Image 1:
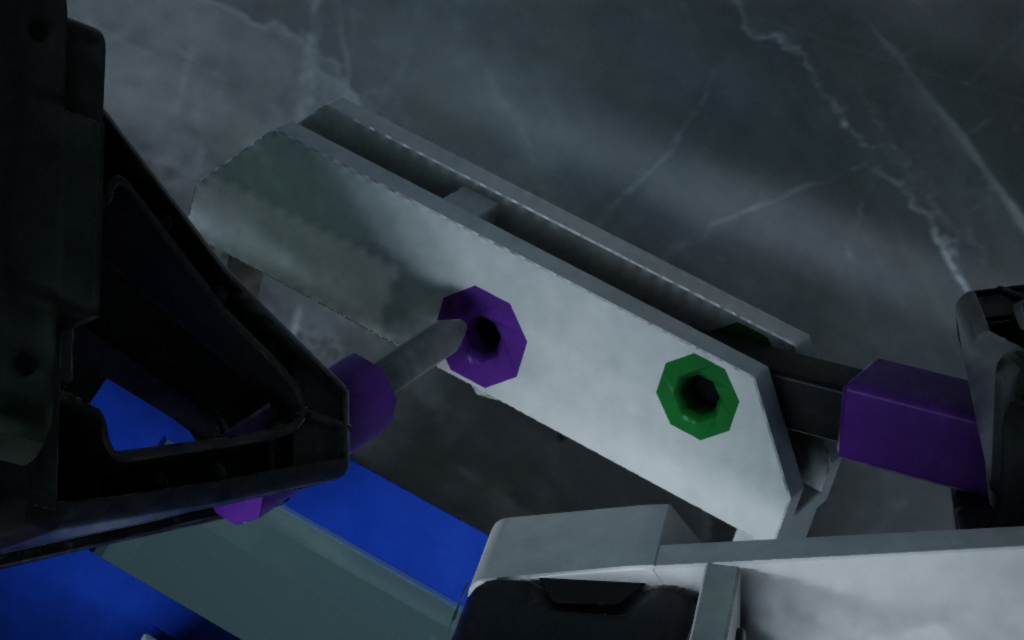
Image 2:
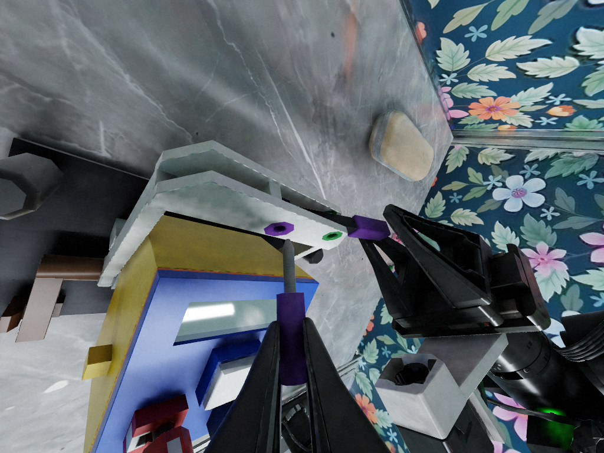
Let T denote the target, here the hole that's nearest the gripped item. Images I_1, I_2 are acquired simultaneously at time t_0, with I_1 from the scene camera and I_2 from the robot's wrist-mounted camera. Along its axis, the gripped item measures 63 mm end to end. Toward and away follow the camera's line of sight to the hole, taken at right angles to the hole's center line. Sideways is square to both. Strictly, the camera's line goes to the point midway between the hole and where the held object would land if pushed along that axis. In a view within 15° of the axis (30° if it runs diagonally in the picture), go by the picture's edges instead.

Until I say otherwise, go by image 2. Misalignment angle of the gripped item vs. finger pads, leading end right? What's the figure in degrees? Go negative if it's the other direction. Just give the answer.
0

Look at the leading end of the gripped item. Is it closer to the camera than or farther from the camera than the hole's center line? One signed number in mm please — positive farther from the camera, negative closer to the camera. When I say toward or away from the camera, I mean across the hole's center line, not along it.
-3.9

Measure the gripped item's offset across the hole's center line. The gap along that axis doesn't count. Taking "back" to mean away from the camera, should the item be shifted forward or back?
back

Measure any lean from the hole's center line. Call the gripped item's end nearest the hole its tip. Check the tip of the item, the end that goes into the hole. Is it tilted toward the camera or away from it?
Toward the camera

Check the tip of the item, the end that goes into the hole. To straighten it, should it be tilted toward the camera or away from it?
Away from it

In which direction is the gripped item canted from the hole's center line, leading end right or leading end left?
right

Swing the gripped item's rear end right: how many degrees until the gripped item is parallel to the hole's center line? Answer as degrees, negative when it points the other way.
6
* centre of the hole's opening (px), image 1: [480, 337]
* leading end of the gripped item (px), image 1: [461, 325]
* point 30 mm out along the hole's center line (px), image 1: [386, 395]
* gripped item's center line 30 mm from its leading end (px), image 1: [356, 397]
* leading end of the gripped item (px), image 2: [287, 239]
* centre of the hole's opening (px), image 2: [279, 229]
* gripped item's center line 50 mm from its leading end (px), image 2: [292, 345]
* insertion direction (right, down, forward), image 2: [-0.17, -0.88, 0.44]
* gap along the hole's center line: 8.6 mm
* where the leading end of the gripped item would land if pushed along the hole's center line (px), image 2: [285, 225]
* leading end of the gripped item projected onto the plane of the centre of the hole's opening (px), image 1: [487, 309]

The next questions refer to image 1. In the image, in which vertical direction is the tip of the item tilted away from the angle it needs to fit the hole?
Up

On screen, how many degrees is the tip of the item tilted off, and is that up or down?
2°, up

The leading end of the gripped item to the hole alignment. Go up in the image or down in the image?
down

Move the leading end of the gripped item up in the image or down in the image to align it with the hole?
down
